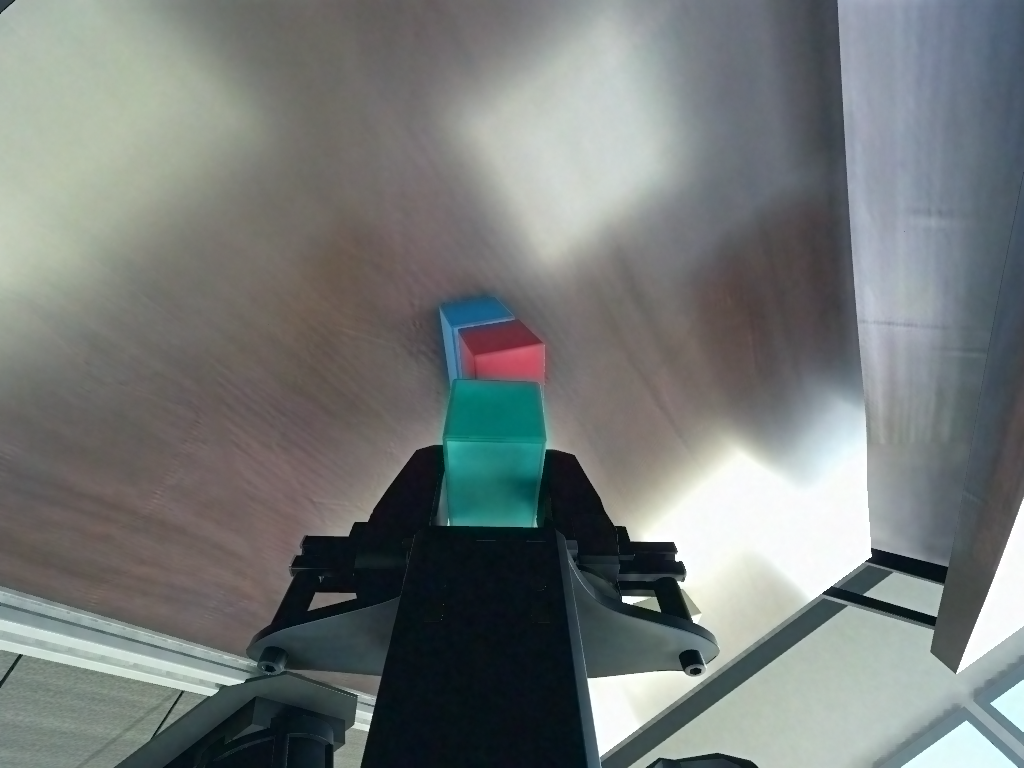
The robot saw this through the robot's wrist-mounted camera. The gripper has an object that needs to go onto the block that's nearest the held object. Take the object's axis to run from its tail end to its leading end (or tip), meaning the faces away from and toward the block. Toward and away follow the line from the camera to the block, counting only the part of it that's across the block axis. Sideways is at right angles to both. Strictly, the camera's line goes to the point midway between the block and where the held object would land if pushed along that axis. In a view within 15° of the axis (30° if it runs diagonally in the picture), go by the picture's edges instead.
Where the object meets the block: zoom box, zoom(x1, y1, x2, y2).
zoom(330, 270, 610, 550)
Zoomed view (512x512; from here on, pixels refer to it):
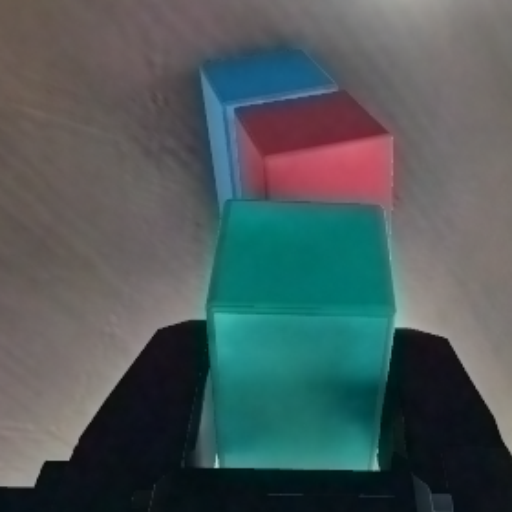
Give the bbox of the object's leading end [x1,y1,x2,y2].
[222, 195, 385, 404]
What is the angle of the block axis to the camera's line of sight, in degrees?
39°
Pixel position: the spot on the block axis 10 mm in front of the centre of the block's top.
(350, 289)
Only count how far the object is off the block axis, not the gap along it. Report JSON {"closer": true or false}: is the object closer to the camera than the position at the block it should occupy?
{"closer": true}
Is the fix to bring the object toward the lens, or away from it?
Away from the lens, 5 mm.
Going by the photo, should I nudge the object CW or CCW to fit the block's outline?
Nudge it 2° CCW.
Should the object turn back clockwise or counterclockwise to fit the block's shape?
counterclockwise
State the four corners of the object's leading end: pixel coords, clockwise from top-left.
(222, 195), (385, 200), (362, 404), (234, 401)
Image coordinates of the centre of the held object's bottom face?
(301, 312)
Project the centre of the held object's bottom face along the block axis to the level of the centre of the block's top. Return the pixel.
(281, 274)
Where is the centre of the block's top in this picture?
(334, 264)
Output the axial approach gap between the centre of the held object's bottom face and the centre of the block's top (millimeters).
15 mm
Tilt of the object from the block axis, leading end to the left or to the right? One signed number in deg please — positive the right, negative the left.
21
